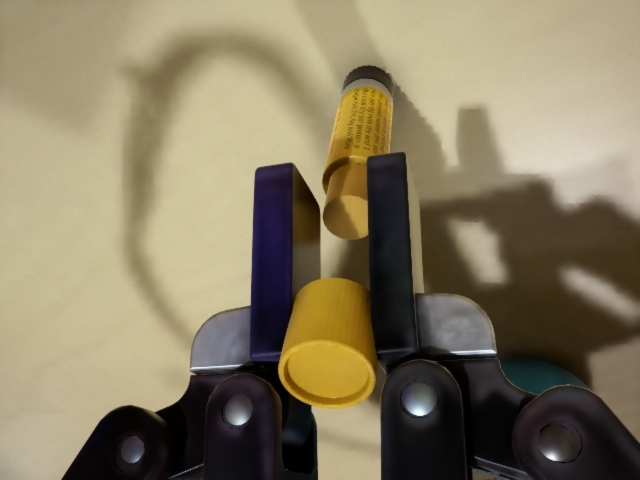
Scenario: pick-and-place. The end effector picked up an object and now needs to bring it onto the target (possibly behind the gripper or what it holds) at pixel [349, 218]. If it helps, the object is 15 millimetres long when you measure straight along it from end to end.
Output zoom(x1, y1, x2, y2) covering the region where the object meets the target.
zoom(220, 110, 510, 400)
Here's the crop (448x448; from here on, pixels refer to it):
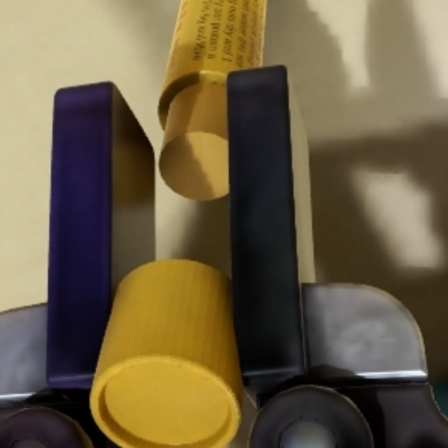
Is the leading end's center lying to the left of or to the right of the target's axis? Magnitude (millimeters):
0 mm
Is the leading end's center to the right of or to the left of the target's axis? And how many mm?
0 mm
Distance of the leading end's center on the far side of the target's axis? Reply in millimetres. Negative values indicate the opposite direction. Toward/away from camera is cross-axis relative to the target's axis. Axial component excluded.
-2
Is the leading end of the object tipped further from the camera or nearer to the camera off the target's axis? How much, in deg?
1 deg further
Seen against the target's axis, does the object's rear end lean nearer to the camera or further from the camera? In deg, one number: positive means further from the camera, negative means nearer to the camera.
-1
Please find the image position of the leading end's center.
[181, 309]
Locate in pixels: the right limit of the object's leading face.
[249, 320]
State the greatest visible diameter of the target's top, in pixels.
84
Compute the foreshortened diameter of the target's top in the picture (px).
68
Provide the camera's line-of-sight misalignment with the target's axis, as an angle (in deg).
36
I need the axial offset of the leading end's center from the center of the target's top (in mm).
31
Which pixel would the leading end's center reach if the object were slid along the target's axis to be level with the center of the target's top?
[203, 153]
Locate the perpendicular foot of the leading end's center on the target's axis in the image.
[177, 324]
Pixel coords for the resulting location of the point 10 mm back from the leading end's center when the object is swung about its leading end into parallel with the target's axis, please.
[171, 376]
